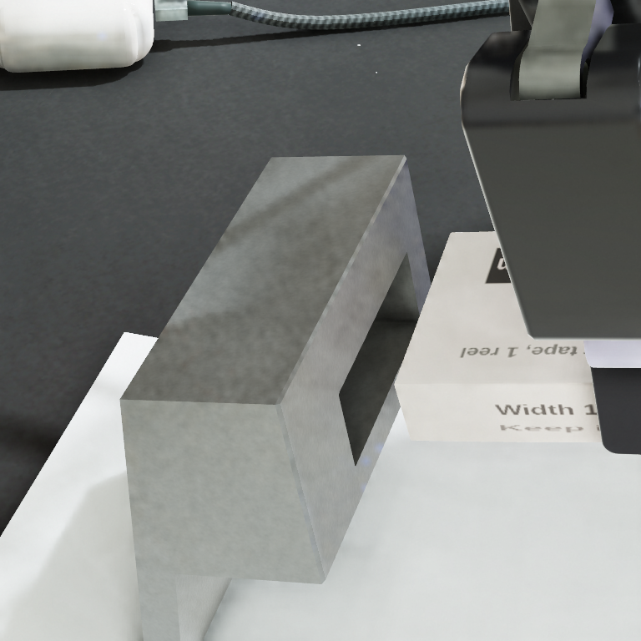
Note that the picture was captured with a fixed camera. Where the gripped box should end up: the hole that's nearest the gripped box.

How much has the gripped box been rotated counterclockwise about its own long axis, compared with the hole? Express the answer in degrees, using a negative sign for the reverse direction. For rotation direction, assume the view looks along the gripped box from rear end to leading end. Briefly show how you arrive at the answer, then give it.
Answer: Across its leading end, its midline runs from [422, 304] to [438, 360]
Matched to the hole, that would run from [423, 302] to [437, 363]
So it's rolled about 6° counterclockwise
Final answer: 6
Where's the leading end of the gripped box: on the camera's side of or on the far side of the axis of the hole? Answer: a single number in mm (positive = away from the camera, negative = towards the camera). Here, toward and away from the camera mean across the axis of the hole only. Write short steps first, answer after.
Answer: Leading end at [430, 333], hole at [382, 355]
Gap along the axis ≈ 9.4 mm
Pushed straight in, it lands at [388, 332]
Its miss has a component of 5.4 px away from the camera
Scale that way ≈ 1.52 px/mm
Offset = 5.4 / 1.52 = 3.6 mm
Final answer: 3.6
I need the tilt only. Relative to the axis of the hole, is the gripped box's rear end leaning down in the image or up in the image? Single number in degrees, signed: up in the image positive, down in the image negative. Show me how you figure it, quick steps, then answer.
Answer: Leading end at [430, 333]
10 mm back along its center line: [475, 333]
If it were straight, that would be at [476, 334]
The difference has a component of 1.0 px up in the image
At about 4.78 px/mm, that's 1.0 / 4.78 = 0.2 mm
Its rear end leans asin(0.2 / 10) = 1° that way, so its leading end points down in the image
Final answer: 1
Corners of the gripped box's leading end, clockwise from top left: [449, 231], [463, 287], [410, 441], [393, 384]
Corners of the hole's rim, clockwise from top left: [407, 251], [420, 320], [355, 467], [338, 394]
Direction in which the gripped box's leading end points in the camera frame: [-0.93, 0.00, 0.37]
